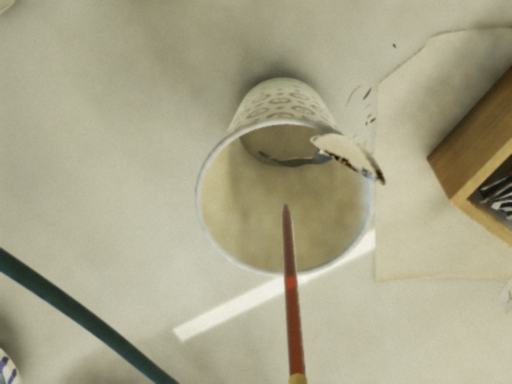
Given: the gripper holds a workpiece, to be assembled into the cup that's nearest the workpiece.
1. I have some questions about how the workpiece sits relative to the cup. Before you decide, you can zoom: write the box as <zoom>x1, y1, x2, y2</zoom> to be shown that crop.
<zoom>130, 10, 400, 280</zoom>
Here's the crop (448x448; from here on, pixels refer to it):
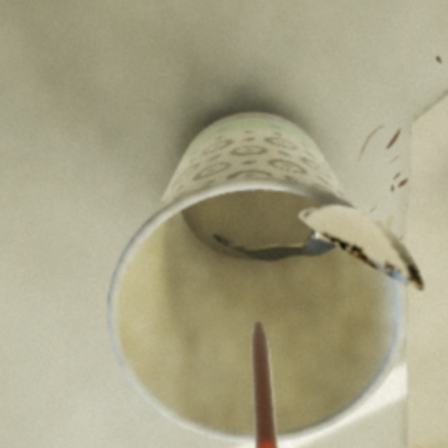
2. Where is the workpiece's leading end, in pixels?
(258, 324)
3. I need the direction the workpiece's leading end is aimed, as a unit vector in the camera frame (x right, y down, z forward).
[0.02, -0.39, 0.92]
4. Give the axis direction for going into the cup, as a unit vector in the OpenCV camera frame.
[0.03, -0.46, 0.89]
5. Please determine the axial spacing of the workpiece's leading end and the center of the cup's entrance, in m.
0.0020 m
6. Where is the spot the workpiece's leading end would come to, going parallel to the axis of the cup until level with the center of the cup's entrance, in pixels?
(258, 321)
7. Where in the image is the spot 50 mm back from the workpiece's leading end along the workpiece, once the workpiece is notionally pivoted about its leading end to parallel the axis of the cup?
(261, 421)
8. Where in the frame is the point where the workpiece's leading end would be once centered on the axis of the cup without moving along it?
(257, 324)
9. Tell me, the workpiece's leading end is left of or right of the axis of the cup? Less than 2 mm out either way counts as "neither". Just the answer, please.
neither
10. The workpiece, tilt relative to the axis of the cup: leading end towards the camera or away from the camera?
Away
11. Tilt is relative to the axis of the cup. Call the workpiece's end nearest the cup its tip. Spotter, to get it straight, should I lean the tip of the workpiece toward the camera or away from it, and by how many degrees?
Toward the camera, 4°
